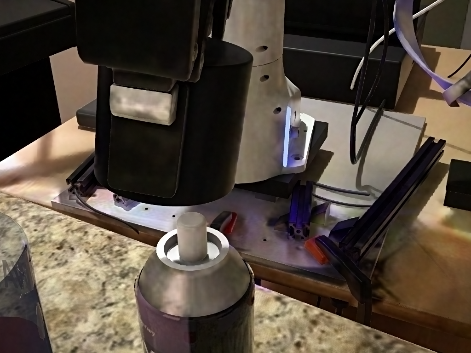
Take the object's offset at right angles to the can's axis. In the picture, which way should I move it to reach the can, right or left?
right
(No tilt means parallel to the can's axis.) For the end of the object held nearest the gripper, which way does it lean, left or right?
right
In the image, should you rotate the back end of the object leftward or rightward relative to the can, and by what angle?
Leftward, 9°
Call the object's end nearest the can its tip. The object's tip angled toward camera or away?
toward
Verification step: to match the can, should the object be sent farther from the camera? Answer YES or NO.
YES
